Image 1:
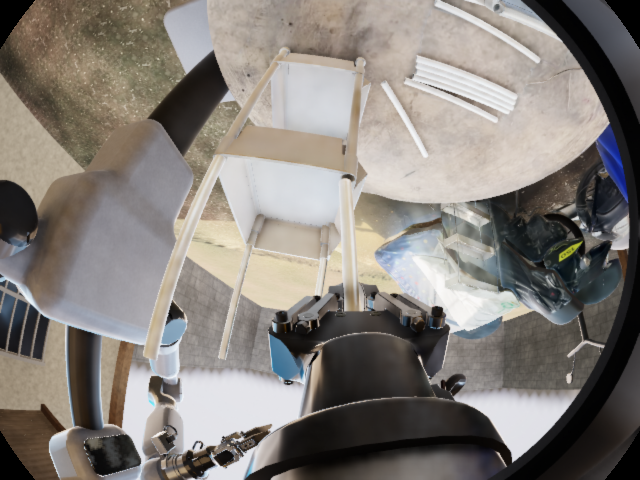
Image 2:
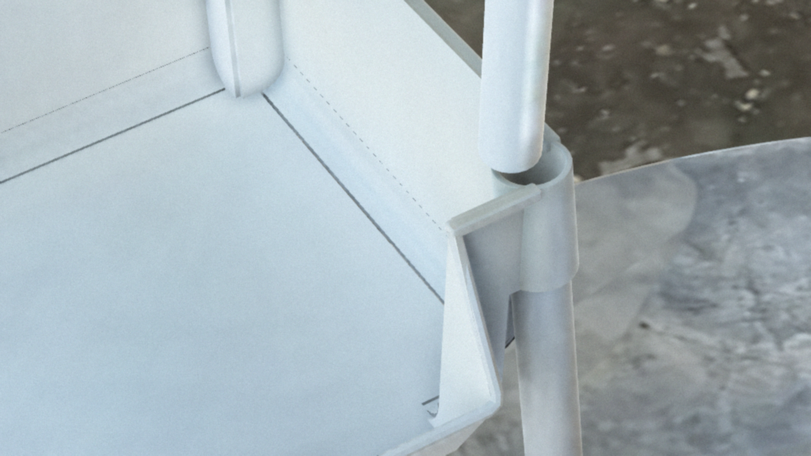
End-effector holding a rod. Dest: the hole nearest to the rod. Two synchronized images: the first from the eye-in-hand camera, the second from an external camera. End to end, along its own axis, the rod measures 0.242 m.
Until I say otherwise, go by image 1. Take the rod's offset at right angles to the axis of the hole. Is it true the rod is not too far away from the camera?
No
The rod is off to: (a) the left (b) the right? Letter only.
a
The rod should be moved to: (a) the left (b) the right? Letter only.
b
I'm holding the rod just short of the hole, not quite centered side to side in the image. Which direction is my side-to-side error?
Leftward.
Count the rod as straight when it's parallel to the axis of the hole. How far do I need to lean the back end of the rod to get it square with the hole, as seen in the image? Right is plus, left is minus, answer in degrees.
-8.5°
